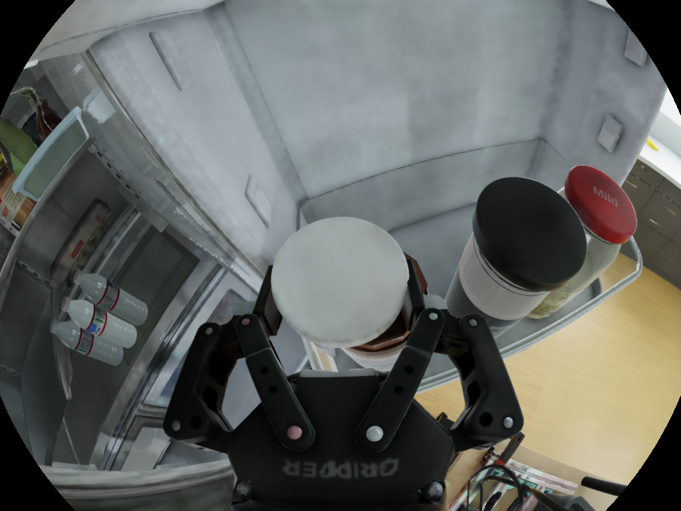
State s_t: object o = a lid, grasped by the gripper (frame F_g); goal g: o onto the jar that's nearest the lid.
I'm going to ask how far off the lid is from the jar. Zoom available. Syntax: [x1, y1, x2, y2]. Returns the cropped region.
[210, 150, 510, 450]
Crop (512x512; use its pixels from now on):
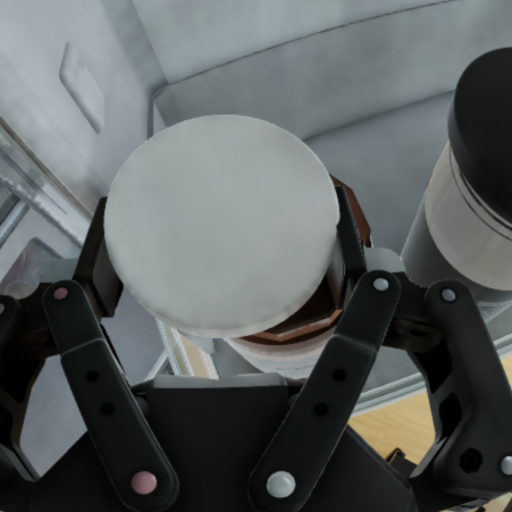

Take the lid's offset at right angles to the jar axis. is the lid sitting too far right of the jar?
no

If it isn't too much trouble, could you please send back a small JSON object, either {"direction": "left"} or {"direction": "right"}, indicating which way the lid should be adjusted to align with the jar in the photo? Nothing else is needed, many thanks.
{"direction": "right"}

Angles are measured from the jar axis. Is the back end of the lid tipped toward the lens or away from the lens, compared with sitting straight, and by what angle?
Toward the lens, 5°

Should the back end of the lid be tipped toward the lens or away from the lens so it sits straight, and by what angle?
Away from the lens, 5°

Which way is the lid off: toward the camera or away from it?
Away from the camera, 6.2 mm.

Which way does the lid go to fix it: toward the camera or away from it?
Toward the camera, 6.2 mm.

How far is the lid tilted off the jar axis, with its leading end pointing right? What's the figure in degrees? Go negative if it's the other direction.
-8

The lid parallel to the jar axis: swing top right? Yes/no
No
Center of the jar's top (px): (274, 238)
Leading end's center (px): (222, 228)
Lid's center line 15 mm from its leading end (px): (220, 208)
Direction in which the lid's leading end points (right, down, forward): [0.05, 0.50, 0.86]
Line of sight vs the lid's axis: 24°
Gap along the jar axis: 9.0 mm
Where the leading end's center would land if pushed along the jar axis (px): (228, 239)
